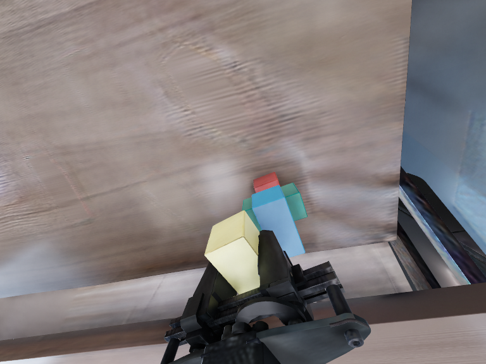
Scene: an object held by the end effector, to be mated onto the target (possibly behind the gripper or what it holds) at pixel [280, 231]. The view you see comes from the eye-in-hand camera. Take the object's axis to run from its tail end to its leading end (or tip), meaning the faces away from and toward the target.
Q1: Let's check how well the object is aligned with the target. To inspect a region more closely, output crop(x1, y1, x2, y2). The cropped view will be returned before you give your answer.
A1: crop(90, 130, 310, 350)
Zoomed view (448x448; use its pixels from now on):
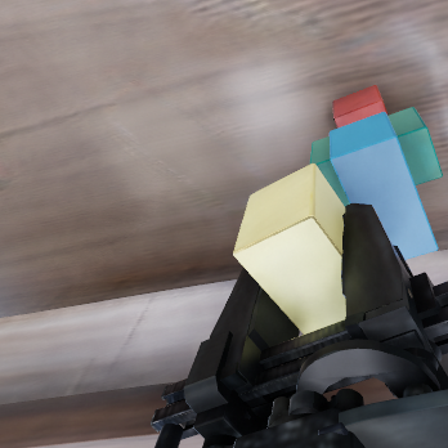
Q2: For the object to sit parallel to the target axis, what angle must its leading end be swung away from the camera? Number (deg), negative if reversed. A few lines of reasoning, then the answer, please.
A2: If it were straight, the object would be seen about 40° from end-on
It's seen about 43° from end-on
Its tail end leans 43 - 40 = 3° away from the camera, so its leading end points toward the camera
Answer: 3
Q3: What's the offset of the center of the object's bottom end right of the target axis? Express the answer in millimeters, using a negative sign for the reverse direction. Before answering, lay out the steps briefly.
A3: Leading end at (323, 235), target at (386, 206)
Gap along the axis ≈ 16.2 mm
Pushed straight on, it lands at (323, 210)
Its miss has a component of 63.1 px left
Scale that way ≈ 2.36 px/mm
Offset = 63.1 / 2.36 = 26.7 mm
Answer: -26.7
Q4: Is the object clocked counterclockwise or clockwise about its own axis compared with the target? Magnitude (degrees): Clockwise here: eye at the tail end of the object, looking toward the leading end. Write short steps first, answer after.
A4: Across its leading end, its midline runs from (292, 249) to (355, 221)
Matched to the target, that would run from (289, 246) to (357, 224)
So it's rolled about 8° counterclockwise
Answer: 8° counterclockwise
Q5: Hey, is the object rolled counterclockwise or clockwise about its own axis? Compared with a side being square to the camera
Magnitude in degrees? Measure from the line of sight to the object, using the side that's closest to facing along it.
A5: 29° counterclockwise
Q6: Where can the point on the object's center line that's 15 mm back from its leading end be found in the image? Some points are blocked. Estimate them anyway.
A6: (323, 266)
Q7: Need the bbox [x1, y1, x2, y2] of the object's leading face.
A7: [248, 160, 391, 298]
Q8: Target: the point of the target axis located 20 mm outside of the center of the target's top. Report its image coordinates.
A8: (395, 239)
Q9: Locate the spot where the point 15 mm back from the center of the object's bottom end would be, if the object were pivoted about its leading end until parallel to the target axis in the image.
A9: (322, 265)
